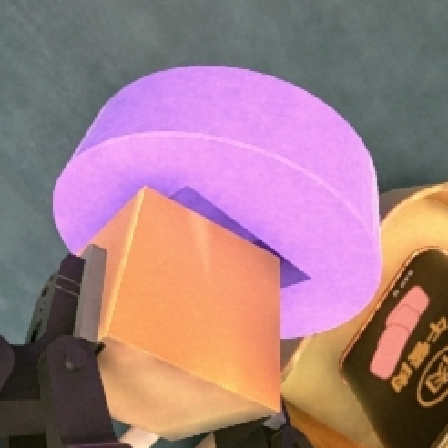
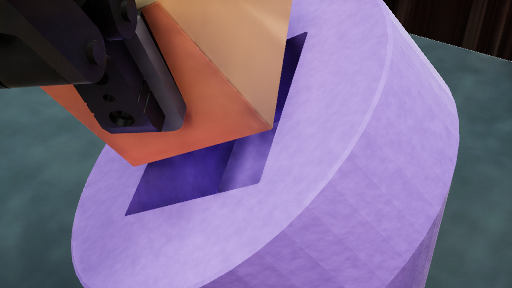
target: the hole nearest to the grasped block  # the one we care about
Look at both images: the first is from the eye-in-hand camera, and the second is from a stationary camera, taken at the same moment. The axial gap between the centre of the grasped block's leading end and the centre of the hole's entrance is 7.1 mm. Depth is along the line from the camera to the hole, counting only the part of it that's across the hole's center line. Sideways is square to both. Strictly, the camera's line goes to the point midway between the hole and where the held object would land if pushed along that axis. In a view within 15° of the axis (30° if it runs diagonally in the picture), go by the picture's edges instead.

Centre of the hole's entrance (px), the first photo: (201, 258)
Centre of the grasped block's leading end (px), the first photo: (172, 255)
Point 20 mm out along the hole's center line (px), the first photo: (188, 306)
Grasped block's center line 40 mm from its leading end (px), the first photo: (155, 370)
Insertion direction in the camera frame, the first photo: [0.29, -0.69, 0.66]
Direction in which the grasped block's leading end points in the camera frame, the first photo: [0.15, -0.70, 0.70]
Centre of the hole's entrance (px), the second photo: (216, 125)
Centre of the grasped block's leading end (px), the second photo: (215, 79)
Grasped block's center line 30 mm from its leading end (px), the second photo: (150, 14)
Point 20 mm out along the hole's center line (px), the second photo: (170, 81)
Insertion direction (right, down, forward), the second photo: [0.61, 0.61, 0.51]
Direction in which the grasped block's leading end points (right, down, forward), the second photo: [0.56, 0.54, 0.62]
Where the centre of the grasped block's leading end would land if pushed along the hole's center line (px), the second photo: (229, 94)
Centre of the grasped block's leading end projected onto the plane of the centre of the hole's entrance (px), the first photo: (177, 240)
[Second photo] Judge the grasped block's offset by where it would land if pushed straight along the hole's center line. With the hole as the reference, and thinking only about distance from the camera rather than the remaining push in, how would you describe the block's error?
Further from the camera than the target
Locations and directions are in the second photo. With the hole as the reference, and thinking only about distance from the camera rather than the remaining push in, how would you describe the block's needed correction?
Closer to the camera
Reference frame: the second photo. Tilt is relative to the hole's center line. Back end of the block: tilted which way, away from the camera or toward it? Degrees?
Toward the camera, 8°
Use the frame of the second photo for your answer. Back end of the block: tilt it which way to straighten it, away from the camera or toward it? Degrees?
Away from the camera, 8°
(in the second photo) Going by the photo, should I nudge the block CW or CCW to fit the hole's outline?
Nudge it 4° CW.
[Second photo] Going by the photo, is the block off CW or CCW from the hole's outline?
It's off 4° CCW.
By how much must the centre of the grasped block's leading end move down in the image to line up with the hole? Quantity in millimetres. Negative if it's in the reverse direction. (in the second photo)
+9.5
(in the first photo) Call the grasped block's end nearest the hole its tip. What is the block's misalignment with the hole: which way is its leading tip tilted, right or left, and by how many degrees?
Left, 8 degrees
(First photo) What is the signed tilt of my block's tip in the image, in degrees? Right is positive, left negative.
-8°
